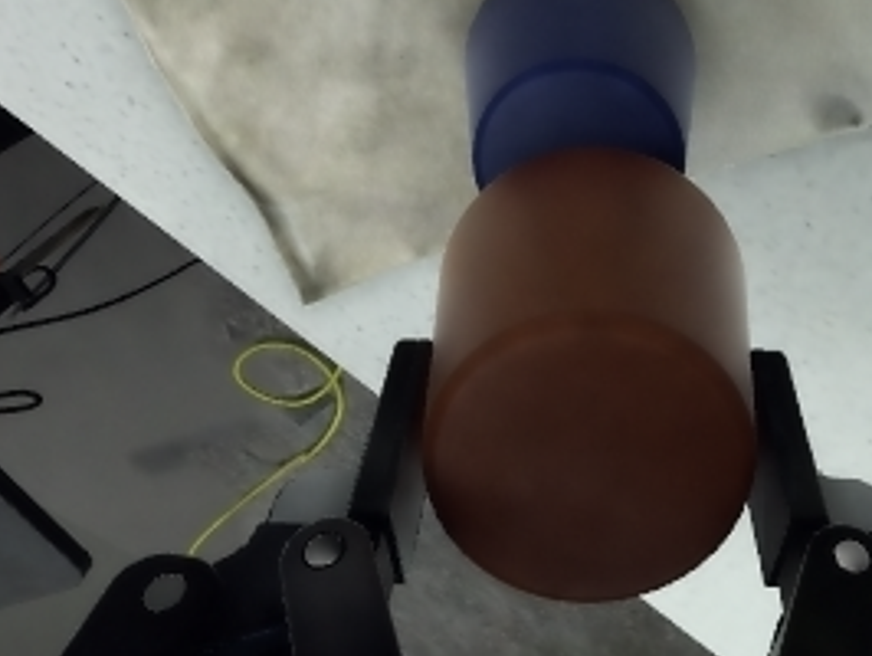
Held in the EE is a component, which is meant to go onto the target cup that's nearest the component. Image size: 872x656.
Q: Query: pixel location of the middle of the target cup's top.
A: (579, 167)
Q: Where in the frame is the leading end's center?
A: (593, 297)
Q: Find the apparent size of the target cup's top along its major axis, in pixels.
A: 211 px
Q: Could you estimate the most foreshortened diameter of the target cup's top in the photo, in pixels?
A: 193 px
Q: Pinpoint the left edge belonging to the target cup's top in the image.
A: (473, 167)
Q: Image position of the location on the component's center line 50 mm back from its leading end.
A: (592, 383)
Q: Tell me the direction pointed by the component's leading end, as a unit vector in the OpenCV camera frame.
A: [-0.04, -0.33, 0.94]
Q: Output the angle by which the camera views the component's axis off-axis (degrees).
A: 20 deg
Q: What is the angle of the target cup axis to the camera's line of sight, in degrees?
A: 23 deg
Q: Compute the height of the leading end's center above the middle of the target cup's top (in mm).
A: 11.7 mm
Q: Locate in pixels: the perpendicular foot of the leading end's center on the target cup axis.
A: (579, 186)
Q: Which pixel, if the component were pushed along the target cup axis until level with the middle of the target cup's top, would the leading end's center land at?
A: (593, 274)
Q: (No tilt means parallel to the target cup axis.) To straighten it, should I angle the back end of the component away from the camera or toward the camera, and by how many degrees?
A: Away from the camera, 12 degrees
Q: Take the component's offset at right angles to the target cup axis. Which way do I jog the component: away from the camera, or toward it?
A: toward
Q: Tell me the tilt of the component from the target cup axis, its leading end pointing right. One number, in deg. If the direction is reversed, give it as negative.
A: 1
